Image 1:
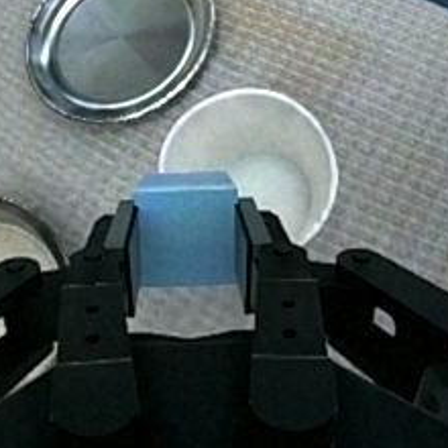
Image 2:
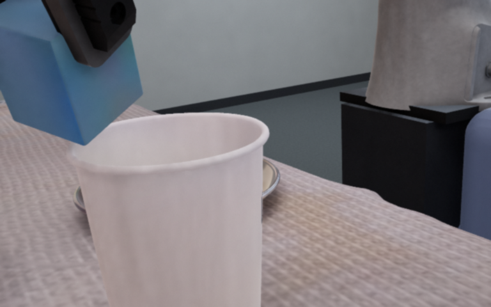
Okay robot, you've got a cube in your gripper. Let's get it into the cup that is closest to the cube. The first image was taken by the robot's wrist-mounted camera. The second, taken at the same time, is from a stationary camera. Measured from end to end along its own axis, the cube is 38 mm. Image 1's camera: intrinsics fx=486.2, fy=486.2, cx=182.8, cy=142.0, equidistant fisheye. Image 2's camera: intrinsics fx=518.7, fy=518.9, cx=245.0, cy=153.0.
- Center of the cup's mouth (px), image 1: [245, 173]
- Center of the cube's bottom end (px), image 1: [186, 212]
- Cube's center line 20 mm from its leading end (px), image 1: [186, 225]
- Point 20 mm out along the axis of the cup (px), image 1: [239, 161]
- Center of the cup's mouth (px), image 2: [165, 138]
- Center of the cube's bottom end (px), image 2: [80, 108]
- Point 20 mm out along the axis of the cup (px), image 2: [159, 83]
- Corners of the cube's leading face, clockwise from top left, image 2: [12, 122], [76, 74], [145, 94], [85, 148]
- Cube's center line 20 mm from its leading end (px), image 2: [64, 58]
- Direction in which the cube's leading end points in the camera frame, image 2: [0.05, 0.75, 0.67]
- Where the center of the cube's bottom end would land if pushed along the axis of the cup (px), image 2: [86, 146]
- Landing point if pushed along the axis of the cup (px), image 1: [194, 217]

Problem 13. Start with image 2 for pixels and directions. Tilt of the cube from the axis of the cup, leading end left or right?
Right

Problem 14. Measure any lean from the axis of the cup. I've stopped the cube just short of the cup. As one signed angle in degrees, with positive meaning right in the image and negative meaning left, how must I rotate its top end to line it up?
5°

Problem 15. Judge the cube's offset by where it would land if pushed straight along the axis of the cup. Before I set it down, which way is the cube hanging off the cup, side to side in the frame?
Left

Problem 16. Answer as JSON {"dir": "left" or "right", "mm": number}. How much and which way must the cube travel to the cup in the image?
{"dir": "right", "mm": 27.9}

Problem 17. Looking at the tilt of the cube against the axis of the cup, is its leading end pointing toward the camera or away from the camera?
Away

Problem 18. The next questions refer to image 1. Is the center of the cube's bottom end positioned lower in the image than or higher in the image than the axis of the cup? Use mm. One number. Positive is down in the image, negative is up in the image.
17.6

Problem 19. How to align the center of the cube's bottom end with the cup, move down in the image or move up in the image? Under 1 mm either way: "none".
Up
